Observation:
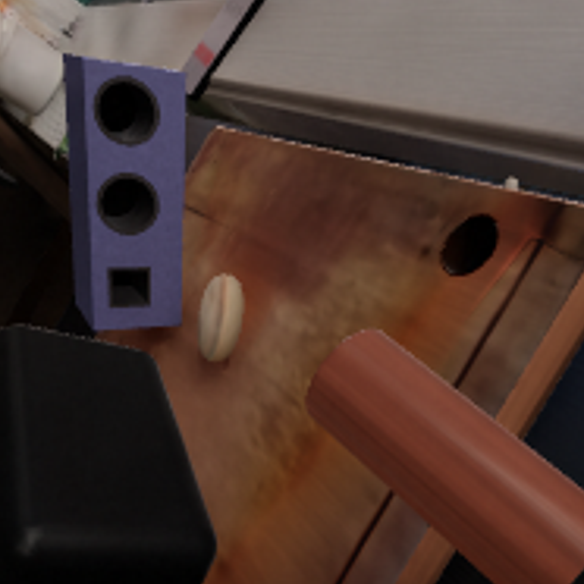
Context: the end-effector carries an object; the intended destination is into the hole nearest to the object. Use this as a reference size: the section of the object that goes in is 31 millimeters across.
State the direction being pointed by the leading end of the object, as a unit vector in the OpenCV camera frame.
[-0.71, -0.60, 0.38]

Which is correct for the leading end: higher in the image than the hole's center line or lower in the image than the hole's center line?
Higher

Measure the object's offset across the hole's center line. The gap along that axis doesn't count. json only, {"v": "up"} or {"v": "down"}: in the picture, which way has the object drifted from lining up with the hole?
{"v": "up"}

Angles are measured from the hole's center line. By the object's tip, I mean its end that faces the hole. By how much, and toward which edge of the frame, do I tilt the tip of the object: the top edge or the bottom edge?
19° toward the bottom edge

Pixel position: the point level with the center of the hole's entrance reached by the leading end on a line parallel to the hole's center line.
(103, 183)

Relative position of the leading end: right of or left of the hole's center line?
Left

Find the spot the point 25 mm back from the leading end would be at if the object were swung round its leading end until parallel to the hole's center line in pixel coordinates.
(394, 411)

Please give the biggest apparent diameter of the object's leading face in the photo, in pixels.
110 px

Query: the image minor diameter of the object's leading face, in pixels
46 px

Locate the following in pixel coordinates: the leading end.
(343, 371)

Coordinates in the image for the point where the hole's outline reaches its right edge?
(154, 201)

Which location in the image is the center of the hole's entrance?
(128, 204)
